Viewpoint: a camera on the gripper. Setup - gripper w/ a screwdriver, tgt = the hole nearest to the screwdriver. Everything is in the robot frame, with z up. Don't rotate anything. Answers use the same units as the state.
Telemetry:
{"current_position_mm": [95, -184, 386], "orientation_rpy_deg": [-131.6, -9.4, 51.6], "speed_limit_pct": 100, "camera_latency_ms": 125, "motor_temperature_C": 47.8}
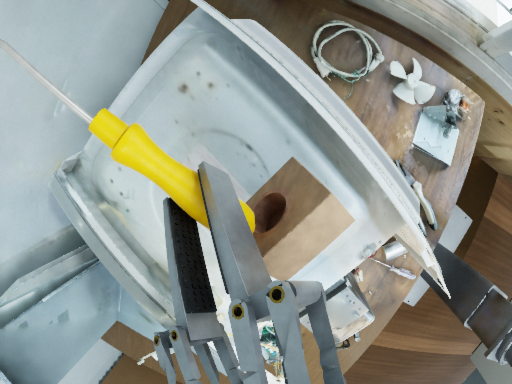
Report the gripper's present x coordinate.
95 mm
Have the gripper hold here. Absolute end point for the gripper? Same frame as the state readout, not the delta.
[95, -184, 386]
